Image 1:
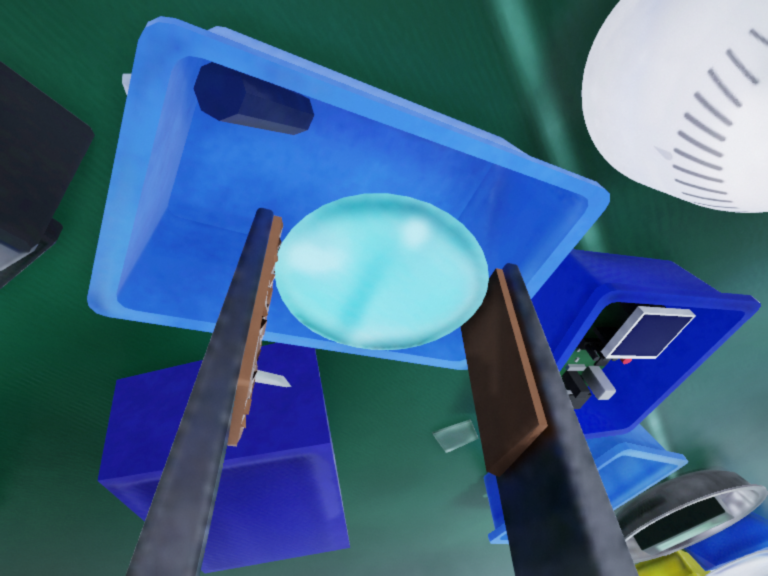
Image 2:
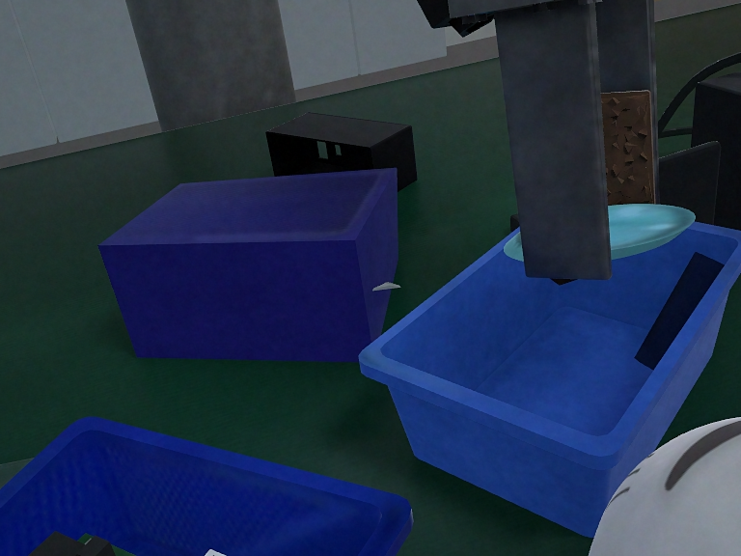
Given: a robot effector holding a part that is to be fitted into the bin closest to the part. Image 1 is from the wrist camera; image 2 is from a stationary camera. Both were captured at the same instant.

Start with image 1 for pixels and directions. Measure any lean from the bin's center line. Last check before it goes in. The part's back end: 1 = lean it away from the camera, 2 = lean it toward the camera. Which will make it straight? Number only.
2
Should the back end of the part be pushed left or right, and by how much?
Right, 12°
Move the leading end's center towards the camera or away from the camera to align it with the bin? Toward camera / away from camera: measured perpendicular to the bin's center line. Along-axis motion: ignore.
away
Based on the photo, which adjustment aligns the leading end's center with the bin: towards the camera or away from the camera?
away
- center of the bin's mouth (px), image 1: (368,250)
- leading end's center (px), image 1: (380,285)
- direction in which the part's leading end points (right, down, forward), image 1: [-0.04, -0.74, 0.67]
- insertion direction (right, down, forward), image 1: [-0.23, -0.65, 0.72]
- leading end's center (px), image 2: (591,238)
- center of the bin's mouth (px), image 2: (576,294)
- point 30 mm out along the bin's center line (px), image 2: (576,220)
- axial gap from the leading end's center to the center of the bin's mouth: 22.5 mm
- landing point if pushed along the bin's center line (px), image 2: (590,293)
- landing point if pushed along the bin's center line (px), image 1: (364,238)
